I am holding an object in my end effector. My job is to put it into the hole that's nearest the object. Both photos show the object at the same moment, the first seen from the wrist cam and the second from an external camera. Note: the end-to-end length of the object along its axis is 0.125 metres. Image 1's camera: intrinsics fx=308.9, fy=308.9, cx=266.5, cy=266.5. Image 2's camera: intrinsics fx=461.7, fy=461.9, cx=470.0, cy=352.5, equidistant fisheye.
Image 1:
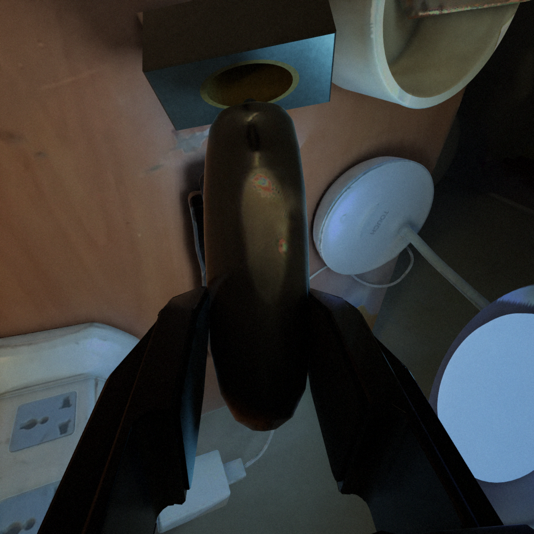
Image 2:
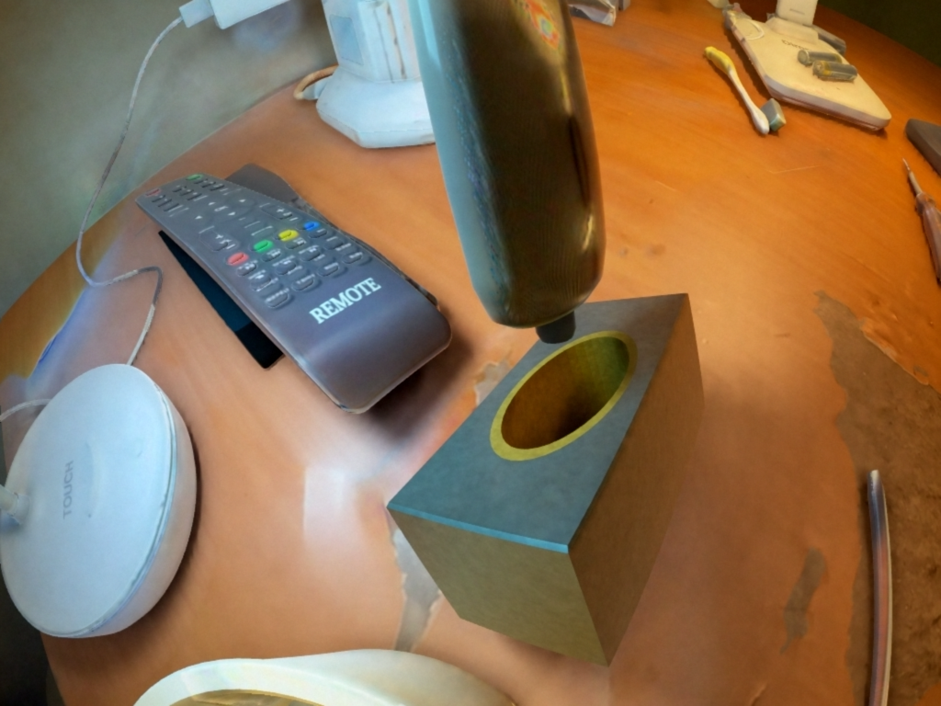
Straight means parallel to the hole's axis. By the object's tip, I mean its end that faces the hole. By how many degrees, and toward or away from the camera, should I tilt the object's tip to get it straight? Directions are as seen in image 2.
2 degrees, toward the camera.

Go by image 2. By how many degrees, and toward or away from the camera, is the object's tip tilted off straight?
2 degrees, away from the camera.

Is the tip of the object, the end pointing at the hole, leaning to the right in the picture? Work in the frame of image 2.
No

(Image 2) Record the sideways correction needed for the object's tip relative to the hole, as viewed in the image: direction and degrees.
Right, 9°
